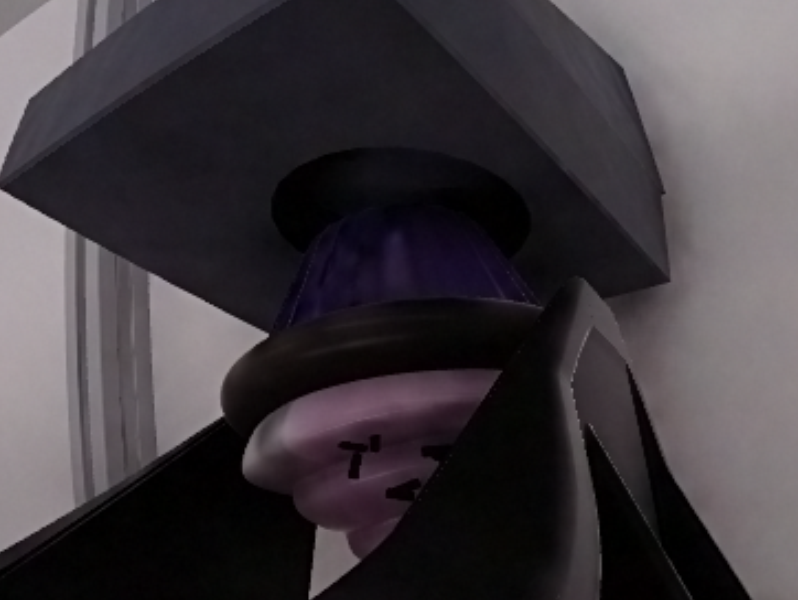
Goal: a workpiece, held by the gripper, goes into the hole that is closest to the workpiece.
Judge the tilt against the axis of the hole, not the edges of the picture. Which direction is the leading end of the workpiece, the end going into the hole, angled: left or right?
left
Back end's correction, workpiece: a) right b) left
b
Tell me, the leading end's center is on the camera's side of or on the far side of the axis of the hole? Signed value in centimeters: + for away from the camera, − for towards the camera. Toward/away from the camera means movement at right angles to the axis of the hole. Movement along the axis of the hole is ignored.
+0.38
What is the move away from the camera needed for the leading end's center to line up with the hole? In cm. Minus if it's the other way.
-0.38
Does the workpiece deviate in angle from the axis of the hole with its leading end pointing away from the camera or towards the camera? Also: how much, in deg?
Away, 1°
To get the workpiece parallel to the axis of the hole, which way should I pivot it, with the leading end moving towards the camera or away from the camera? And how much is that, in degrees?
Towards, 1°
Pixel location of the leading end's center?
[396, 248]
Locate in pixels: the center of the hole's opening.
[399, 224]
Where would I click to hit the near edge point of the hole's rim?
[406, 147]
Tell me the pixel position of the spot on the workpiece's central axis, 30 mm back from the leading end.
[417, 428]
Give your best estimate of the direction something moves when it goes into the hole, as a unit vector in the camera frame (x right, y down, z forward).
[0.07, -0.85, 0.52]
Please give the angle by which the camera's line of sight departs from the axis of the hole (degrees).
59°
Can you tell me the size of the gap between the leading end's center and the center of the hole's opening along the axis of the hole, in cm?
0.24 cm
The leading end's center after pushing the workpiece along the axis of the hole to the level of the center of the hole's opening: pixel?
[397, 236]
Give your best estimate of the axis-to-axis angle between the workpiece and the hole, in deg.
10°
